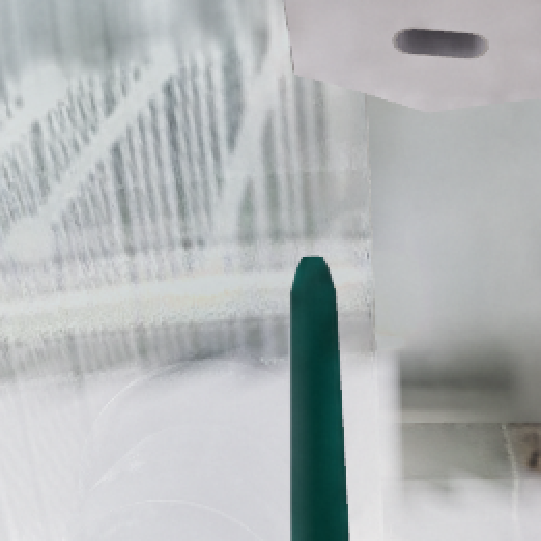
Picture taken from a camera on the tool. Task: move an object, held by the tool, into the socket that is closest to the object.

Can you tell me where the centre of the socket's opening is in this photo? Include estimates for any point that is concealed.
[440, 43]
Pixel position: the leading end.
[312, 257]
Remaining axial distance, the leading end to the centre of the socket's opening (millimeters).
18.5 mm
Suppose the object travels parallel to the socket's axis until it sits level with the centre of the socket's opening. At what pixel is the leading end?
[326, 63]
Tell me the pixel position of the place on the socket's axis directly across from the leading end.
[431, 246]
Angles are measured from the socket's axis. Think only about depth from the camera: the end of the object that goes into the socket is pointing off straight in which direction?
Toward the camera
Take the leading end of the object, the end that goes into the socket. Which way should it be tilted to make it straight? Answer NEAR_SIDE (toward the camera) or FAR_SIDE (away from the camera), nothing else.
FAR_SIDE
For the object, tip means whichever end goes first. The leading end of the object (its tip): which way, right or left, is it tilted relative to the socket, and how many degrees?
Left, 4.5°
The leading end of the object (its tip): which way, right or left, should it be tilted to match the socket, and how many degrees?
Right, 4.5°
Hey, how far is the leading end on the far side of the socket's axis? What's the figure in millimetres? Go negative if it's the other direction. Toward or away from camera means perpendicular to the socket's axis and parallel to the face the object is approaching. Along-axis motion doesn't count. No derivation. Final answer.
4.7
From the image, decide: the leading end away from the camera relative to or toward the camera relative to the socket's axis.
Away
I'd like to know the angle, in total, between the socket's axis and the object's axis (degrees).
7.9
